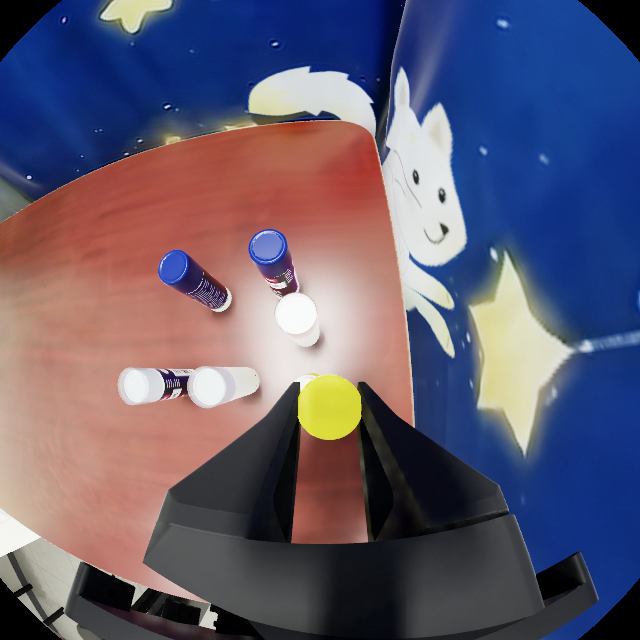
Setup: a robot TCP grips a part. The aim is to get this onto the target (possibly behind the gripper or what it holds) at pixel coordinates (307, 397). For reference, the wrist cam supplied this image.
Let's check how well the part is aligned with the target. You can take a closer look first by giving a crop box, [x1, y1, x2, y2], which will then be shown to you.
[260, 330, 400, 470]
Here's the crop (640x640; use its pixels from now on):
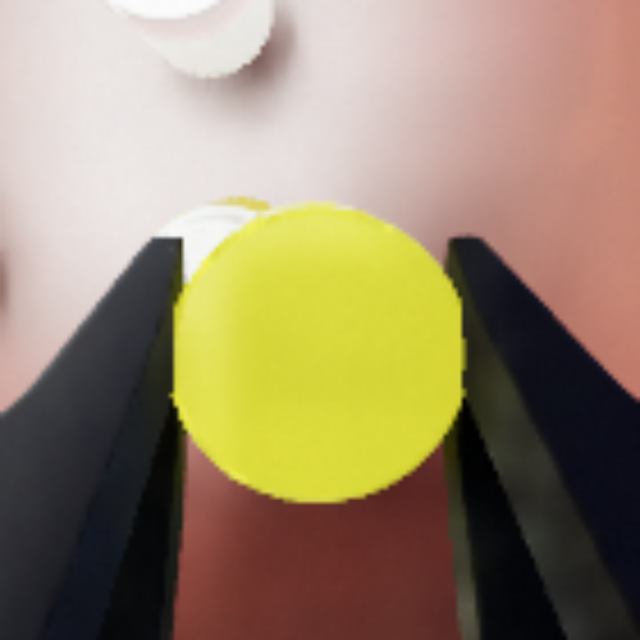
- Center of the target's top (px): (214, 306)
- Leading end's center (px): (312, 324)
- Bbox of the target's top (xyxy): [125, 218, 304, 393]
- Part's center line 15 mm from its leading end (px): (316, 343)
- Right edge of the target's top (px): (304, 306)
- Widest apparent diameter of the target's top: 179 px
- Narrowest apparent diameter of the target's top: 173 px
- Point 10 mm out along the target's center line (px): (210, 315)
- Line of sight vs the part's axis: 6.7 degrees
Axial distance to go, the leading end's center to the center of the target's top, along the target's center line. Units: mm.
Unclear from nearly end-on: about 25 to 43 mm. A look from the side would help.
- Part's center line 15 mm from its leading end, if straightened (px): (315, 343)
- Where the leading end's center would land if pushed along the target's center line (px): (307, 293)
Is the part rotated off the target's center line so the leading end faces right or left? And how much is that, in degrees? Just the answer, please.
0.0 degrees
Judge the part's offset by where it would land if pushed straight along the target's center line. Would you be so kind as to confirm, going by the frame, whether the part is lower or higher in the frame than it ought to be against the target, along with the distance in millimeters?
Higher, 1.7 mm
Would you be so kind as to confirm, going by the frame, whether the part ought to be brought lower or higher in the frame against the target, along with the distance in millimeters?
Lower, 1.7 mm
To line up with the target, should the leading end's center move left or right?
Left
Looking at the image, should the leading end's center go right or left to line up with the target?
Left
